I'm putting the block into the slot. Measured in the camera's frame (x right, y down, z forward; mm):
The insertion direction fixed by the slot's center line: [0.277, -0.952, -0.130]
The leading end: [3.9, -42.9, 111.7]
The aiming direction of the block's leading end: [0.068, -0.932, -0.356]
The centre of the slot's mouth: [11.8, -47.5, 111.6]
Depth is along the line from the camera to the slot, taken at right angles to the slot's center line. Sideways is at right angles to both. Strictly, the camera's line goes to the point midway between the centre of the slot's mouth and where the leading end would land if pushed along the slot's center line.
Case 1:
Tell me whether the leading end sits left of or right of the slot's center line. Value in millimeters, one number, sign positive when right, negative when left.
-6

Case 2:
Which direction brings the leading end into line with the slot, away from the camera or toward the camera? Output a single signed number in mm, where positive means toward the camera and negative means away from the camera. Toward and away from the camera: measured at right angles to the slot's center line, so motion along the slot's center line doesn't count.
0

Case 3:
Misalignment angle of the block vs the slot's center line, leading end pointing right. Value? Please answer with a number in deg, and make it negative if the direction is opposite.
-12

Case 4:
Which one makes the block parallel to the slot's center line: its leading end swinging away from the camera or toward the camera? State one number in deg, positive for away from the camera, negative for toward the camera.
13
